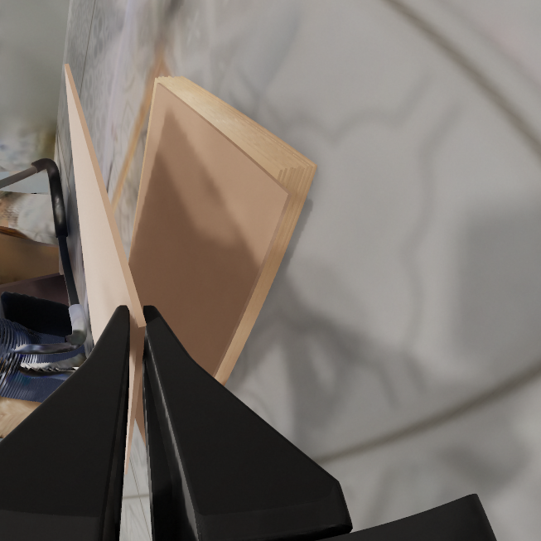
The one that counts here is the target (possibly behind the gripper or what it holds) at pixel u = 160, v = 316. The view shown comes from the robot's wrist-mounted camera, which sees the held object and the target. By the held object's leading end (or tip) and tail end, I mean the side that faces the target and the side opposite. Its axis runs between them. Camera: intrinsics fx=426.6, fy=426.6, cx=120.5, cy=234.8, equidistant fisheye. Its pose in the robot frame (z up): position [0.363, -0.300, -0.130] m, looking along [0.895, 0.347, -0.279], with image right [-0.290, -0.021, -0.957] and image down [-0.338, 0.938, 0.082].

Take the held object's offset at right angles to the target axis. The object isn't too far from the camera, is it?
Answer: No, it isn't.

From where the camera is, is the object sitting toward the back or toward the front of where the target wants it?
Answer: front

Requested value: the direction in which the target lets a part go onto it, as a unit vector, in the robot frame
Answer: [0.00, 0.00, -1.00]

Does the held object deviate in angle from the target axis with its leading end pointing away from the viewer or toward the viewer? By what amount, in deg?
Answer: 9° toward

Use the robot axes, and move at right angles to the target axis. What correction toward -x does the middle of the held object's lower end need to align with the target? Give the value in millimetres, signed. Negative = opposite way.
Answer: -18

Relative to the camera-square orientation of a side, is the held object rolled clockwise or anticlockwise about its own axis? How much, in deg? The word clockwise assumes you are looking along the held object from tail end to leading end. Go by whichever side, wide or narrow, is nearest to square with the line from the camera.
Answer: 26° anticlockwise

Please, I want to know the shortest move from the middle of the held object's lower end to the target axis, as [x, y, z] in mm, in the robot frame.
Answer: [17.9, 6.6, 0.0]

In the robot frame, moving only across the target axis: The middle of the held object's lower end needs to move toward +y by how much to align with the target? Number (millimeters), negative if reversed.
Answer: 7

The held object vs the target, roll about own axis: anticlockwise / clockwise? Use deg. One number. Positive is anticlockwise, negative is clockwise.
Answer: -12

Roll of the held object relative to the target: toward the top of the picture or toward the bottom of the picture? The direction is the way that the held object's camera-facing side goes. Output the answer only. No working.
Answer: down

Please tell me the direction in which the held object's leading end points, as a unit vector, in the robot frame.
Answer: [-0.10, -0.13, -0.99]

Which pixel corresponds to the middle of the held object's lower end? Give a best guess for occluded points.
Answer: [104, 331]

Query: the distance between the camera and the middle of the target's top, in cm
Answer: 27.9 cm

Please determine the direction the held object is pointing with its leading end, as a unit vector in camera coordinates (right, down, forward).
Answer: [0.98, -0.17, 0.14]

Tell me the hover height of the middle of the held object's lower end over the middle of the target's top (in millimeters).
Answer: 42

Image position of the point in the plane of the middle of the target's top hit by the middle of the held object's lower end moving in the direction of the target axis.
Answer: [171, 321]
